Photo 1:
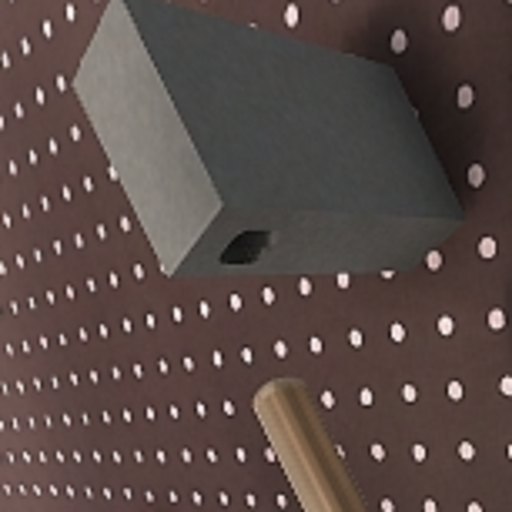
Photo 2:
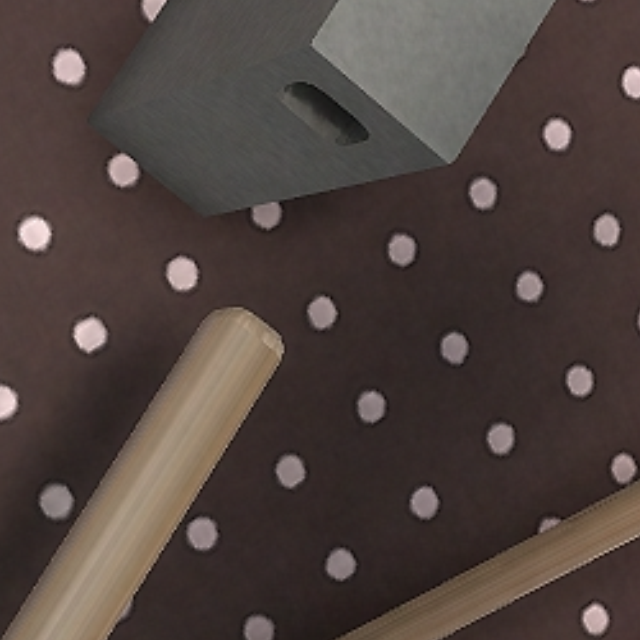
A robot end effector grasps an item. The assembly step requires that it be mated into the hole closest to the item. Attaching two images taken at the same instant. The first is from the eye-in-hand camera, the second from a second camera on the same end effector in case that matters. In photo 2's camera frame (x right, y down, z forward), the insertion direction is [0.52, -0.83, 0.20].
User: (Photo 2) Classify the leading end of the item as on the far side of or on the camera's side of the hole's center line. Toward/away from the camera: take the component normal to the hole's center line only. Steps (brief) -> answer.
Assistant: Photo 2: leading end at [253, 321], hole at [322, 114]
Photo 1: leading end at [274, 384], hole at [250, 247]
Let g be the gap along the axis, d the offset away from photo 2's camera, and s the offset to the right in photo 2
s ≈ 4.6 mm
In photo 2 it looks 17.4 mm out along the axis: 0.93 g + 0.36 d = 17.4
In photo 1 it looks -5.2 mm across the axis (right is positive): 0.9 d + 0.44 s = -5.2
Solving: g = 21.8 mm, d = -8.0 mm
Answer: Camera's side
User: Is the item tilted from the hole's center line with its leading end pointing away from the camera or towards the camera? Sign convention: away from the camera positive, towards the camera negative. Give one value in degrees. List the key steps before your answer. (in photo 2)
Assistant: Leading end at [253, 321]
20 mm back along its center line: [128, 520]
If it were straight, that would be at [127, 519]
The difference has a component of 0.1 px away from the camera
At about 2.24 px/mm, that's 0.1 / 2.24 = 0.0 mm
Its tail end leans asin(0.0 / 20) = 0° that way
Answer: 0
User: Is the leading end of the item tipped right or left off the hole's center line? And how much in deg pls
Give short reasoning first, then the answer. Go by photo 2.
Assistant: Leading end at [253, 321]
20 mm back along its center line: [128, 520]
If it were straight, that would be at [127, 519]
The difference has a component of 1.4 px right
At about 12.21 px/mm, that's 1.4 / 12.21 = 0.1 mm
Its tail end leans asin(0.1 / 20) = 0° that way
Answer: 0°
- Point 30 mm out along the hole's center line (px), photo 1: [341, 433]
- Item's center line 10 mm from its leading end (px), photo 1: [307, 451]
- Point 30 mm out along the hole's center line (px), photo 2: [144, 390]
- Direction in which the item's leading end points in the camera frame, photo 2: [0.51, -0.84, 0.20]
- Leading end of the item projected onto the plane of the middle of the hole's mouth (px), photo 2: [386, 114]
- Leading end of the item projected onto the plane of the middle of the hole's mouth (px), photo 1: [202, 238]
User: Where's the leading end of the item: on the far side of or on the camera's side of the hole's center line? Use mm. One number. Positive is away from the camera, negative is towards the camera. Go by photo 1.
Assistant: -7.6
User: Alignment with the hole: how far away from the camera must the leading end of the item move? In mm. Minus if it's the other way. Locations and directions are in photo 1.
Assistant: 7.6
